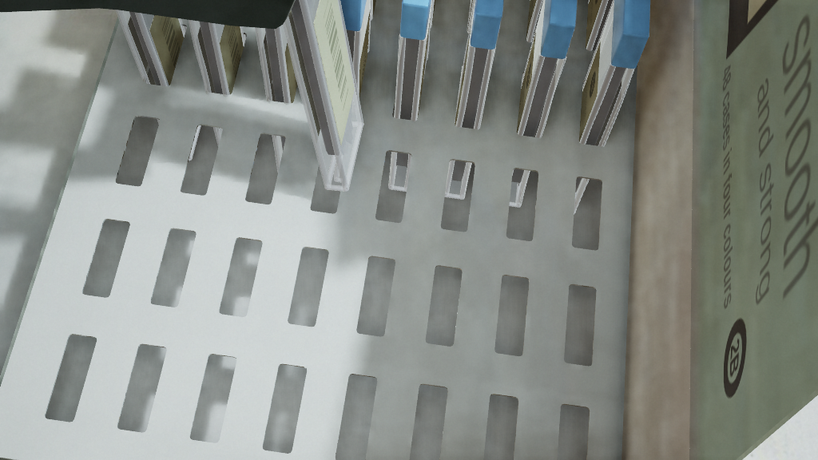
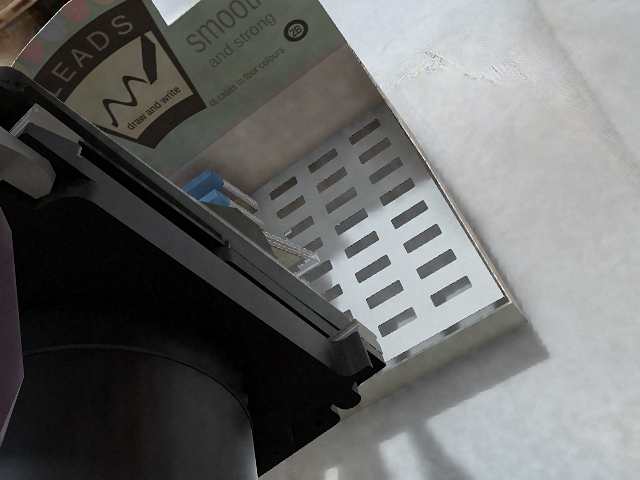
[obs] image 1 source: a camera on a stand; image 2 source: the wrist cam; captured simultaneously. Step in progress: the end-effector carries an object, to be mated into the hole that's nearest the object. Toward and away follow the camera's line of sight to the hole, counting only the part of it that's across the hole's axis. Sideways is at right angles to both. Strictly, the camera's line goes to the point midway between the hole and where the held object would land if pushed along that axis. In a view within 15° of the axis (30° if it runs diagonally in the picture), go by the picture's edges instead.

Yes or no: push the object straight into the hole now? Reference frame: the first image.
No. Tilt the object's back end 7° right and 4° toward the camera, pivoting on its leading end. Shift the object 3.4 mm left and 1.9 mm toward the camera. Then push it straight in.
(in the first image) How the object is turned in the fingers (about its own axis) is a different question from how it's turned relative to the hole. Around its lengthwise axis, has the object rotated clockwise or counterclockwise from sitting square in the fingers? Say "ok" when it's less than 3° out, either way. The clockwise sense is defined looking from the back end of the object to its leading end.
Clockwise
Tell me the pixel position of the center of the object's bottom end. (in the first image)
[344, 156]
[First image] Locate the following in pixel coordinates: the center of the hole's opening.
[329, 177]
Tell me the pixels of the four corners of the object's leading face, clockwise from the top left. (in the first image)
[340, 121], [364, 123], [349, 193], [324, 191]
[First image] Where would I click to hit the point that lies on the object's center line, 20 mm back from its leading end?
[332, 98]
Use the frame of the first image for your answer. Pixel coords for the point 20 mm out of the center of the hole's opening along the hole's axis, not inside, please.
[327, 127]
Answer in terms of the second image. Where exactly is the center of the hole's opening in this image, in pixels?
[316, 273]
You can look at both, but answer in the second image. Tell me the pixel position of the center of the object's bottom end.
[304, 267]
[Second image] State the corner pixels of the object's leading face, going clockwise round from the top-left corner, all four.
[287, 272], [317, 253], [321, 262], [291, 281]
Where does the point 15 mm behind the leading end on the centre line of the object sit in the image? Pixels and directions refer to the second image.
[287, 261]
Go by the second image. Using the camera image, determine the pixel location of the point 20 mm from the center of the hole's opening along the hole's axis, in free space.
[294, 259]
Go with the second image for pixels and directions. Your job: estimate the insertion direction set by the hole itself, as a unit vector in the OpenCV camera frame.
[0.50, 0.36, 0.79]
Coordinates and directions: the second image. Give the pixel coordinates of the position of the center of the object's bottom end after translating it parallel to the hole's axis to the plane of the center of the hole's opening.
[310, 270]
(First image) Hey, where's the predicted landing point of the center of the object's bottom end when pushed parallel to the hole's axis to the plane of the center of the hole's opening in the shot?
[345, 169]
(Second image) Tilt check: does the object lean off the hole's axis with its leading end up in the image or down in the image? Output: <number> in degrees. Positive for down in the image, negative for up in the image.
-6
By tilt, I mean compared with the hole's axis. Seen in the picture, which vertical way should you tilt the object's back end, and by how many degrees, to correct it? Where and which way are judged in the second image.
Up, 6°
